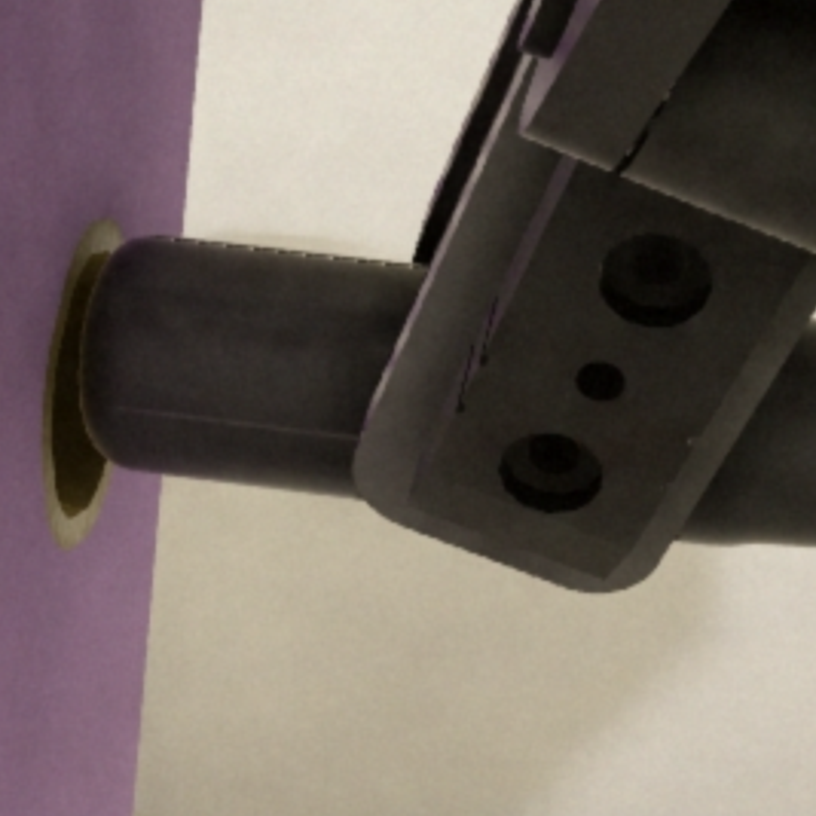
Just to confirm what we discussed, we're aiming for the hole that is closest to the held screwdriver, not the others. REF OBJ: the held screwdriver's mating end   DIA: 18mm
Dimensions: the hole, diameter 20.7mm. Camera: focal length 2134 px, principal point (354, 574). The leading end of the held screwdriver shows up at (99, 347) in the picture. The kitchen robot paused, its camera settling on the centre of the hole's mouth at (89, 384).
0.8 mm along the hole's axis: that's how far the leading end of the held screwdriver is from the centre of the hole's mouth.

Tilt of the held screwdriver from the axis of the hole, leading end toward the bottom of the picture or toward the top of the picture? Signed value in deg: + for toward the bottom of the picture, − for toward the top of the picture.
0.0
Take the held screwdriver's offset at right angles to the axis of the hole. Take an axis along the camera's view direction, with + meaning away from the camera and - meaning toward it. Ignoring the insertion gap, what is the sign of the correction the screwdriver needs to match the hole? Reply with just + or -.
+
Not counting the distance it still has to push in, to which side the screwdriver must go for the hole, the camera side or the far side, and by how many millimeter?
To the far side, 1.5 mm.
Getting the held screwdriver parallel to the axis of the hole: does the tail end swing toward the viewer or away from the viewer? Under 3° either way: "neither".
neither
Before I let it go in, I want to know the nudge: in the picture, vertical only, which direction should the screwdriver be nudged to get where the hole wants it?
Down
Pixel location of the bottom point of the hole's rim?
(74, 519)
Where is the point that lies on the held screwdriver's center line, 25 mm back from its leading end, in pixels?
(426, 386)
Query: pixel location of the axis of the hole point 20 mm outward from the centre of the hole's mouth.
(347, 416)
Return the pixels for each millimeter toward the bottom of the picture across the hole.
13.1
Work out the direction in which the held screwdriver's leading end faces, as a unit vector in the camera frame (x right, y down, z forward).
[-0.98, -0.13, 0.12]
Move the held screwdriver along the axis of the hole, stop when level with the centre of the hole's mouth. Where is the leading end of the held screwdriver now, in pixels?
(89, 345)
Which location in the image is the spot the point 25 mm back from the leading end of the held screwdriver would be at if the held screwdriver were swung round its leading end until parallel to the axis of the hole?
(426, 387)
